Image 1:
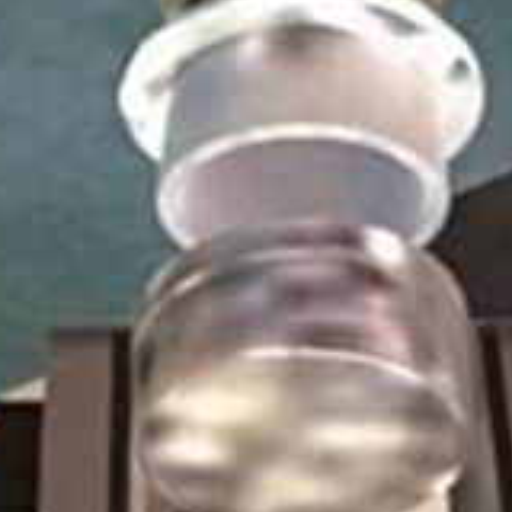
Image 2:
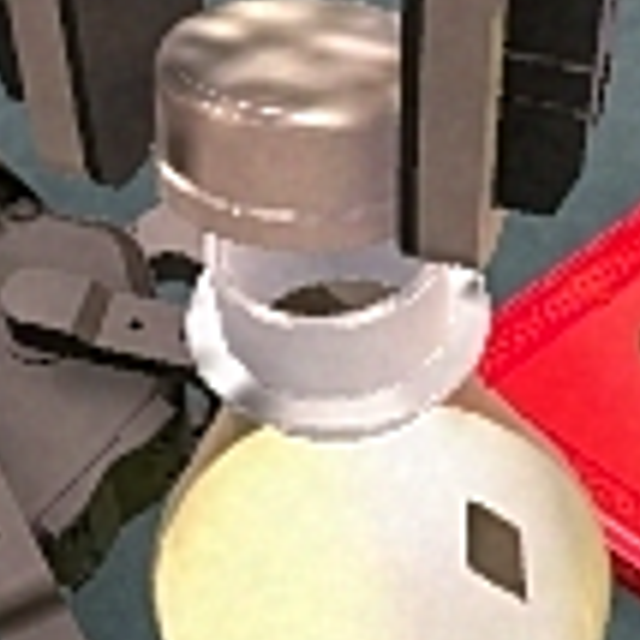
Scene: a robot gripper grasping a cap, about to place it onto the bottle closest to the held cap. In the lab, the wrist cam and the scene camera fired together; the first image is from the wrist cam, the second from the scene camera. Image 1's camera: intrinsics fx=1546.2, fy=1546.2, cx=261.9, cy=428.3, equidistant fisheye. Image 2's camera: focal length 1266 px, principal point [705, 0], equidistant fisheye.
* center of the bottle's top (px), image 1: [303, 211]
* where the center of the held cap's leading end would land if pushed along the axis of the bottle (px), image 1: [298, 226]
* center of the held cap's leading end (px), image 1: [299, 332]
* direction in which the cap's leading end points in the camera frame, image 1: [-0.03, -0.81, 0.59]
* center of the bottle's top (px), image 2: [325, 234]
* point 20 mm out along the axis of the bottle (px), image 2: [308, 71]
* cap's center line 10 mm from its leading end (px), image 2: [305, 72]
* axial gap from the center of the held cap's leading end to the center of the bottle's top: 10.3 mm
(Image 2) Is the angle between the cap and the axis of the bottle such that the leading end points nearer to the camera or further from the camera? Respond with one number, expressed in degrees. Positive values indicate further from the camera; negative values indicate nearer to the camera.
-11
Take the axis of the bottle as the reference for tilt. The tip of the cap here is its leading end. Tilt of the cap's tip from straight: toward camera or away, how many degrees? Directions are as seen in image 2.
Toward, 11°
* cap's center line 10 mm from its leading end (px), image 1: [305, 429]
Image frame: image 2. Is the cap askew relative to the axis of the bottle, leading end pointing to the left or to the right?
left
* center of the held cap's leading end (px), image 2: [304, 171]
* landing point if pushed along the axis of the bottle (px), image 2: [314, 251]
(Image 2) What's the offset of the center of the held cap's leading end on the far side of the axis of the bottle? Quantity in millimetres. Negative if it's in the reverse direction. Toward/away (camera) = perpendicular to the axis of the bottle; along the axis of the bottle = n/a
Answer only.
-2.2
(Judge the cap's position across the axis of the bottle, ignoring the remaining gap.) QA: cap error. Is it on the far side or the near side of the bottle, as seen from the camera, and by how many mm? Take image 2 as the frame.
Near side, 2.2 mm
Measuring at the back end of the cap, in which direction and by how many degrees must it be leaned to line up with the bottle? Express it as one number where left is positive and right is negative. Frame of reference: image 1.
+2°
